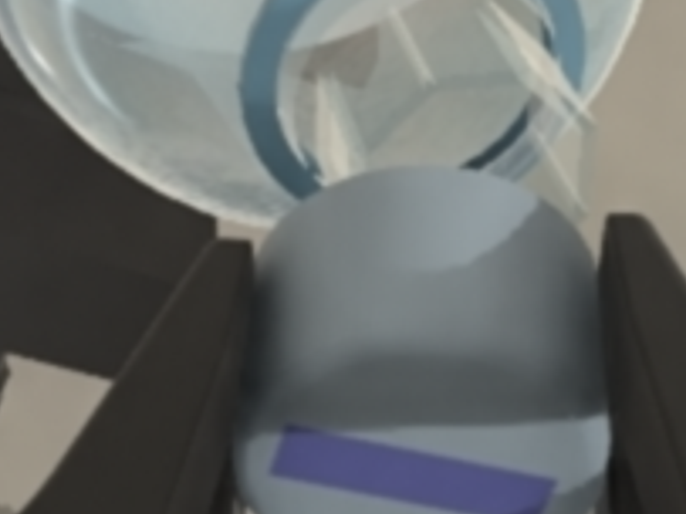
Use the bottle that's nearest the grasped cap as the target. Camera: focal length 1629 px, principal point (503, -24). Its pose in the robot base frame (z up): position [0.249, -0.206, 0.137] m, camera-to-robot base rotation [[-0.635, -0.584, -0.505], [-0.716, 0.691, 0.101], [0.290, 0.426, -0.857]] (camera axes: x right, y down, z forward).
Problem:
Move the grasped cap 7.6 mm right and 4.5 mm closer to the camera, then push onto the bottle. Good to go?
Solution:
No. Swing the grasped cap's rear end 17 deg right, pivoting on its leading end. Then make that move, and slide it straight on.
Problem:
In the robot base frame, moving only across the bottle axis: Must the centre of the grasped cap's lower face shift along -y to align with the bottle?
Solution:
Yes
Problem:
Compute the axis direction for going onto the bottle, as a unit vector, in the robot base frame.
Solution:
[0.00, 0.00, -1.00]
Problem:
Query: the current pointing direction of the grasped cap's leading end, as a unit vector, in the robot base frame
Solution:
[-0.09, -0.27, -0.96]
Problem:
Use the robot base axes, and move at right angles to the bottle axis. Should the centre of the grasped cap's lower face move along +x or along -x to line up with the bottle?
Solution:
+x
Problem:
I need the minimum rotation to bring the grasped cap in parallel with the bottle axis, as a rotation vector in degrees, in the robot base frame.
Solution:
[16, -5, 0]
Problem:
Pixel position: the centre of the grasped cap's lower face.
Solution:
(425, 301)
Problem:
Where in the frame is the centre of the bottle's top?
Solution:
(474, 185)
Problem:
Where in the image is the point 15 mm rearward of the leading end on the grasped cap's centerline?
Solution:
(422, 446)
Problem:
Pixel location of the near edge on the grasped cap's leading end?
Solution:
(361, 172)
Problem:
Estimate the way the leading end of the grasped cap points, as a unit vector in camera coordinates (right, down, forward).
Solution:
[-0.03, -0.55, 0.84]
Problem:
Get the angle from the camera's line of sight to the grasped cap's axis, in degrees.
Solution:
44 deg
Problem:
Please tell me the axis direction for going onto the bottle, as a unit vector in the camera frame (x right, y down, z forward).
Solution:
[-0.29, -0.43, 0.86]
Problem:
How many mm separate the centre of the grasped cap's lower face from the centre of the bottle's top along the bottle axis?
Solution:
5.2 mm
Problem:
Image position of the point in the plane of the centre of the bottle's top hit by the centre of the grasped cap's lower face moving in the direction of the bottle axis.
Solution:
(409, 264)
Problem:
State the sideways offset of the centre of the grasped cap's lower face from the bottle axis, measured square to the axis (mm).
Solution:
8.8 mm
